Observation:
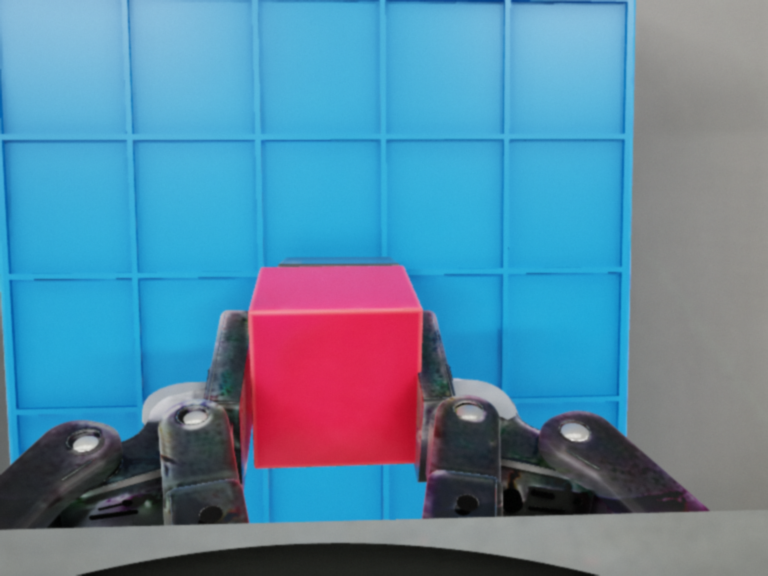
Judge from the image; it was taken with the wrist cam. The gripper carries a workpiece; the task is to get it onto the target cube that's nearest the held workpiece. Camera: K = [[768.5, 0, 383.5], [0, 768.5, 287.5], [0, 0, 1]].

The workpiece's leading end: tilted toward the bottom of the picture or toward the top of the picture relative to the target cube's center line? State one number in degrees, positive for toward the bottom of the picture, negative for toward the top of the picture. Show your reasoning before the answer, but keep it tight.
Leading end at (333, 333)
30 mm back along its center line: (336, 381)
If it were straight, that would be at (332, 355)
The difference has a component of 26.0 px toward the bottom of the picture
At about 4.67 px/mm, that's 26.0 / 4.67 = 5.6 mm
Its rear end leans asin(5.6 / 30) = 11° that way, so its leading end points toward the top of the picture
Answer: -11
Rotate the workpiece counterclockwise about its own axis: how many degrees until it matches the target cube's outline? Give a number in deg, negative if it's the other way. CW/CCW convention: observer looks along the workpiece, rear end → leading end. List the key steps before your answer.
Across its leading end, its midline runs from (262, 335) to (402, 332)
Matched to the target cube, that would run from (262, 335) to (402, 332)
So it's rolled about 0°
Answer: 0
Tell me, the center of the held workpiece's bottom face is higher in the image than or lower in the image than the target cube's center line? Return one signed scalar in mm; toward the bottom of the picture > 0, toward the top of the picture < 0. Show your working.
Leading end at (333, 333), target cube at (339, 324)
Gap along the axis ≈ 29.6 mm
Pushed straight on, it lands at (333, 317)
Its miss has a component of 6.4 px toward the top of the picture
Scale that way ≈ 3.45 px/mm
Offset = 6.4 / 3.45 = 1.9 mm
Answer: -1.9
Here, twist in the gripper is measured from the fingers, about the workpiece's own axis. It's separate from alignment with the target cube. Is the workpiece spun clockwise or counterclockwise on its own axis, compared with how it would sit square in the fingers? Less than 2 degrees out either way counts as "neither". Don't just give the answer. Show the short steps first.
Across its leading end, its midline runs from (262, 335) to (402, 332)
Square in the fingers, that would run from (262, 335) to (402, 332)
So it's rolled about 0°
Answer: neither
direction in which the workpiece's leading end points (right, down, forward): [-0.09, -0.28, 0.96]
